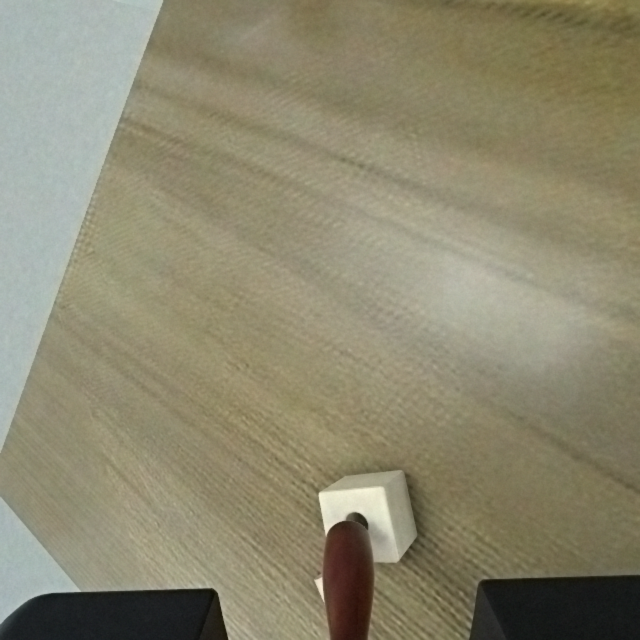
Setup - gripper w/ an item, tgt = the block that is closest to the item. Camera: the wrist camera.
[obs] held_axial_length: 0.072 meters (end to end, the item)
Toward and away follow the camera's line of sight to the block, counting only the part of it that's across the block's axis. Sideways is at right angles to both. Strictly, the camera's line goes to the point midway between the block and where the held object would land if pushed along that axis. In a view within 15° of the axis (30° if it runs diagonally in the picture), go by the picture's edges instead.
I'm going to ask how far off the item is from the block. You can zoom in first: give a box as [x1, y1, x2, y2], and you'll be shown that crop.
[200, 390, 450, 640]
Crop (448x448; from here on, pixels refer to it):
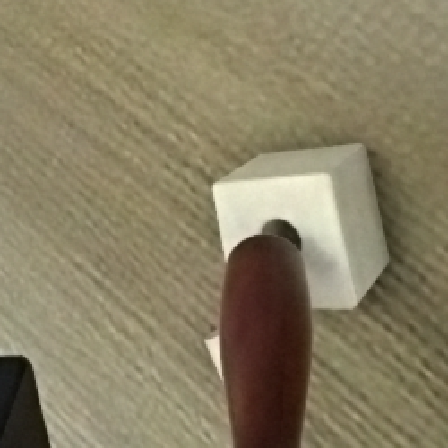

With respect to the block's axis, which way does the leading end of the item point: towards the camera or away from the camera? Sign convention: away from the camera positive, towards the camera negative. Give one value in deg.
7

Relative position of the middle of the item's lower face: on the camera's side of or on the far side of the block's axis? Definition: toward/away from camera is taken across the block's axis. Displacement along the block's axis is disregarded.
Far side

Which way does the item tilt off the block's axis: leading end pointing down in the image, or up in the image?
Up

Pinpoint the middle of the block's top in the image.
(279, 243)

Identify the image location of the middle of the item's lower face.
(265, 267)

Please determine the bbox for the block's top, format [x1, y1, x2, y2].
[209, 172, 356, 312]

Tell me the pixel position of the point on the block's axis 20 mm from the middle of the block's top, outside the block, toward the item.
(241, 277)

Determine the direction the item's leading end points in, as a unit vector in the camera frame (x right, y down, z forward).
[0.03, -0.20, 0.98]

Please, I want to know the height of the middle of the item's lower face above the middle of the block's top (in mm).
7.3

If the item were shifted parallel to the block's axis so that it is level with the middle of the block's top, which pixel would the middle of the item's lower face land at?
(278, 255)
